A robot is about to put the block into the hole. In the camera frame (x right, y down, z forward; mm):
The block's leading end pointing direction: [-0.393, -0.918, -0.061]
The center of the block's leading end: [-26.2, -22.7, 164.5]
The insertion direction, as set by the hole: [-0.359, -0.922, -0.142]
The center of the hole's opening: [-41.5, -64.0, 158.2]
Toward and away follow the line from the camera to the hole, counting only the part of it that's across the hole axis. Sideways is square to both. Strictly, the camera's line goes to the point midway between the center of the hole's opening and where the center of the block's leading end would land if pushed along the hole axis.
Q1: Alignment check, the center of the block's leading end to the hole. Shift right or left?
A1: right
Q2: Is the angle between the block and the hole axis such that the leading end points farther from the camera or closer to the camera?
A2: farther
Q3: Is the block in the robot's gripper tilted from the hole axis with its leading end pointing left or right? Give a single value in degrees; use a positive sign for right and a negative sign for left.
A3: -1
